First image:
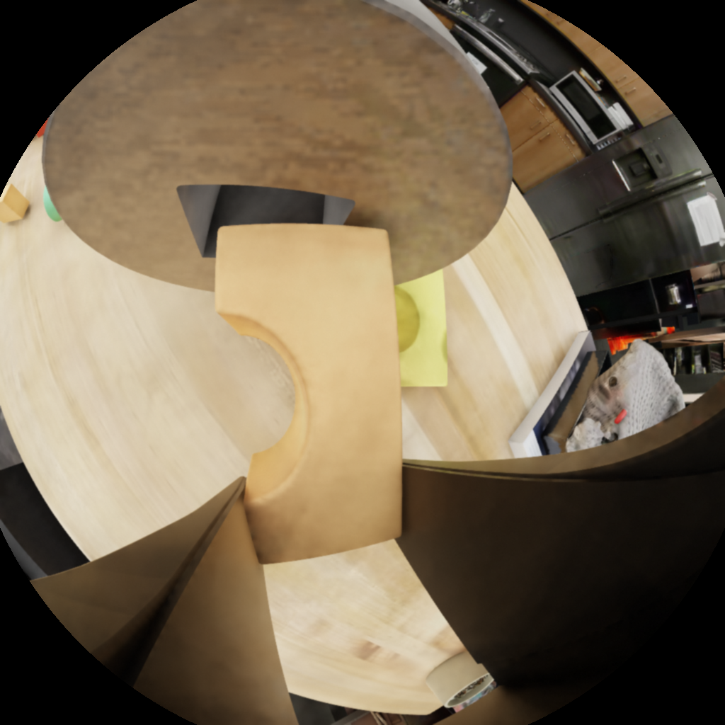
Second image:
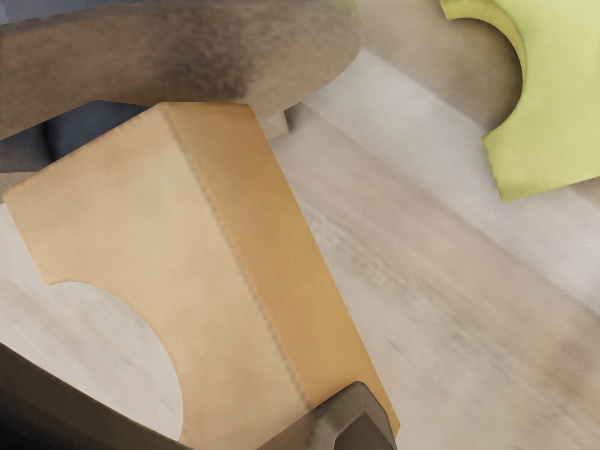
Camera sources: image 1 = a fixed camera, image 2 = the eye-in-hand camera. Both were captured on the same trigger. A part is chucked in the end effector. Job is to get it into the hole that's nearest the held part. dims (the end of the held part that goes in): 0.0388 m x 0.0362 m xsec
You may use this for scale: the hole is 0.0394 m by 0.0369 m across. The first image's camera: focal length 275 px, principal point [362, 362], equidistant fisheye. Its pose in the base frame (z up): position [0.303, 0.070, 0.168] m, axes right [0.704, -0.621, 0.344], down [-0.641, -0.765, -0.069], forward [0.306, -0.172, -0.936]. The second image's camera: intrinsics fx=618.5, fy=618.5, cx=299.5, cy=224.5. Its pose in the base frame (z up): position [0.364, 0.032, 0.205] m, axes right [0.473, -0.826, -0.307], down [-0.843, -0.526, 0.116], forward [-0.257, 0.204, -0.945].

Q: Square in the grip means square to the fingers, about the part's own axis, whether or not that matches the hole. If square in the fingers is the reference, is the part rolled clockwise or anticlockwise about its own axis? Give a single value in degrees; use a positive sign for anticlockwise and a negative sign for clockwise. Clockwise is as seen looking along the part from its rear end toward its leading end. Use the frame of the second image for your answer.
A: 3
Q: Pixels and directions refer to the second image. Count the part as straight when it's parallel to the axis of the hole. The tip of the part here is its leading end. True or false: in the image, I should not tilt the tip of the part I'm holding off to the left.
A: True
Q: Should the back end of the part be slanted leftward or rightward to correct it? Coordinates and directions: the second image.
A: It should be slanted leftward.
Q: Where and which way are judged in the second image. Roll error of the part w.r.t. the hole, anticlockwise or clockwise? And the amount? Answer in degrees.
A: anticlockwise, 2°
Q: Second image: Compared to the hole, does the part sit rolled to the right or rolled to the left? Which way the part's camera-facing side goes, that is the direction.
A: left
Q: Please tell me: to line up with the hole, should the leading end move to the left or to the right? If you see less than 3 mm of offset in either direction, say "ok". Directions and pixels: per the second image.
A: left
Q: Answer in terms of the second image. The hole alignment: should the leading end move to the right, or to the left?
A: left
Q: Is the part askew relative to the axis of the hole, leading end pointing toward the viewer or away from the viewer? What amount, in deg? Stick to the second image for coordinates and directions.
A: toward, 1°
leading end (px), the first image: [298, 251]
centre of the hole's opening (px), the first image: [262, 230]
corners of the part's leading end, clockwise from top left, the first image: [217, 224], [389, 227], [348, 271], [236, 273]
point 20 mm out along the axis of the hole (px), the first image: [253, 303]
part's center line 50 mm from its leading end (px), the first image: [309, 436]
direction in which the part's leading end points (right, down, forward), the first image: [-0.06, -1.00, -0.03]
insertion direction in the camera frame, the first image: [0.00, -1.00, 0.07]
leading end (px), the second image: [132, 140]
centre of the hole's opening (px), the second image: [72, 141]
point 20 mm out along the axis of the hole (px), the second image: [104, 239]
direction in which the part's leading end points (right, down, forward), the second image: [-0.42, -0.91, -0.06]
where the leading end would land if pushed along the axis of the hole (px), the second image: [127, 124]
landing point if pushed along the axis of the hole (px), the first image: [299, 241]
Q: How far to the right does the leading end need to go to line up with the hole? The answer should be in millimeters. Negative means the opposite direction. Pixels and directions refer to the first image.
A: -10
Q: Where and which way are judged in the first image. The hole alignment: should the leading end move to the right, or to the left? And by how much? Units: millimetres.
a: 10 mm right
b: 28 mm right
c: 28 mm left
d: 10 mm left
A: d
